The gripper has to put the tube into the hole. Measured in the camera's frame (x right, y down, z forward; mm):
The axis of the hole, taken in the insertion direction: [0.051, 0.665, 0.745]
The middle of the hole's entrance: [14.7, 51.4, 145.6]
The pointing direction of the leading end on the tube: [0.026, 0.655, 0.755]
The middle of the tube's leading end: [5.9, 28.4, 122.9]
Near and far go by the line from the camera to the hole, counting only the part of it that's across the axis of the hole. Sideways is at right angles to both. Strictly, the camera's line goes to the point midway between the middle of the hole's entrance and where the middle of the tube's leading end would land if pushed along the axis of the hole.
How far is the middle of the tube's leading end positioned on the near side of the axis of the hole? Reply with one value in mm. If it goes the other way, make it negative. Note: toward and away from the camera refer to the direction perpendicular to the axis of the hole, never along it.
-1.6
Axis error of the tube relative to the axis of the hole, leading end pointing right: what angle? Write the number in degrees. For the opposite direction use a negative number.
-1
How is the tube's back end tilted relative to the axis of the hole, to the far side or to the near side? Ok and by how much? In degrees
Near side, 1 degree
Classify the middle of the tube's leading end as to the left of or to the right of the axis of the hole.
Left
